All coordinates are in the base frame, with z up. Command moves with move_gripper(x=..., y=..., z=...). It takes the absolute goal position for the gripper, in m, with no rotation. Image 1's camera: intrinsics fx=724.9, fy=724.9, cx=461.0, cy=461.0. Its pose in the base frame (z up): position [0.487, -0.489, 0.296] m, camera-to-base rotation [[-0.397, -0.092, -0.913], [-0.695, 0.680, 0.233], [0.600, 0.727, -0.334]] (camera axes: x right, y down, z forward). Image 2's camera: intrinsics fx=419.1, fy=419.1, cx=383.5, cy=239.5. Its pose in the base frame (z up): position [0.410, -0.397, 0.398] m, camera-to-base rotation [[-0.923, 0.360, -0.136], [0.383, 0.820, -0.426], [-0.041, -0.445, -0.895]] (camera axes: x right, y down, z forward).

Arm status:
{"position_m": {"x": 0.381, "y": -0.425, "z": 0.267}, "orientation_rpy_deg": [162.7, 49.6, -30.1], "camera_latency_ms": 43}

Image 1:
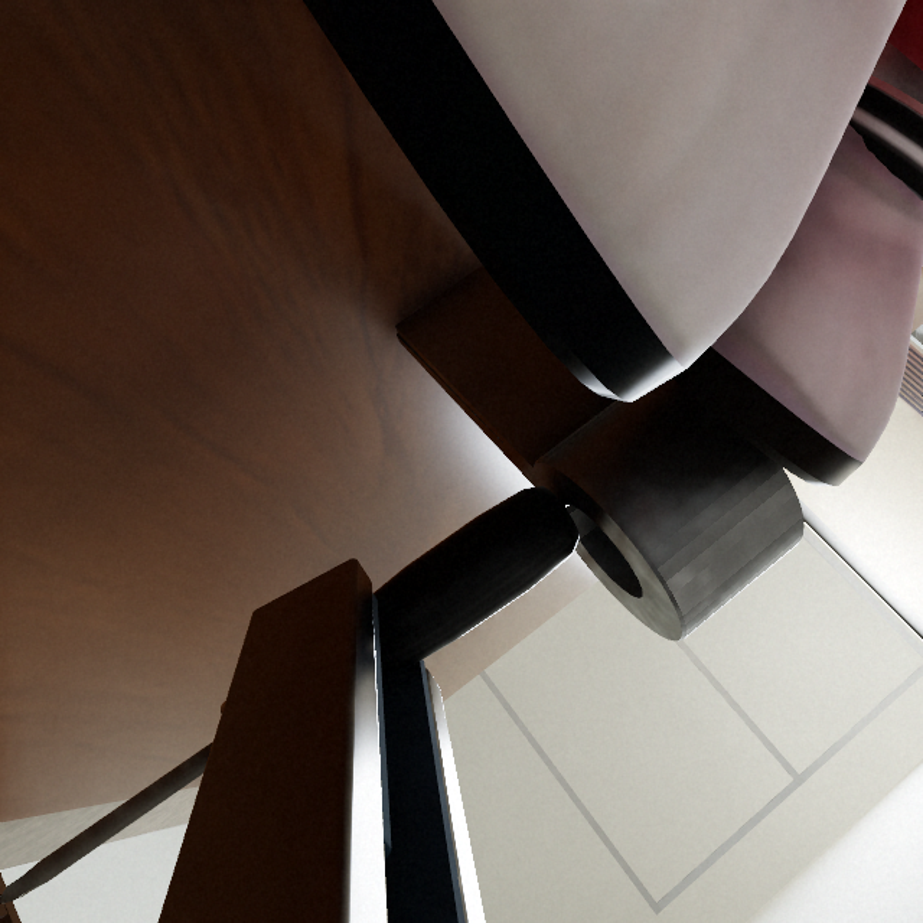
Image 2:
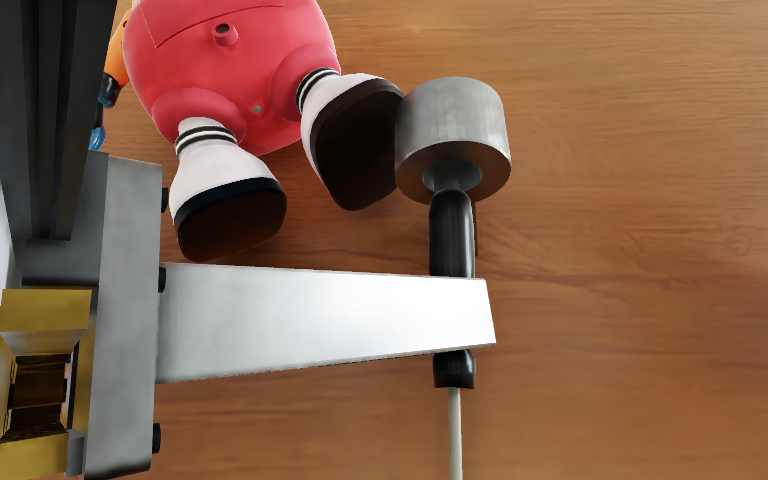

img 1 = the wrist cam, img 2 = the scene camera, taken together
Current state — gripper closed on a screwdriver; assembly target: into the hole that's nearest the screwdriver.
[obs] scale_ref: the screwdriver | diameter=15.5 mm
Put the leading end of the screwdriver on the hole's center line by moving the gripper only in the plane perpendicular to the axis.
move_gripper(x=0.381, y=-0.425, z=0.277)
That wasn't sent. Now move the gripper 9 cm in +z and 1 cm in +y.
move_gripper(x=0.381, y=-0.415, z=0.357)
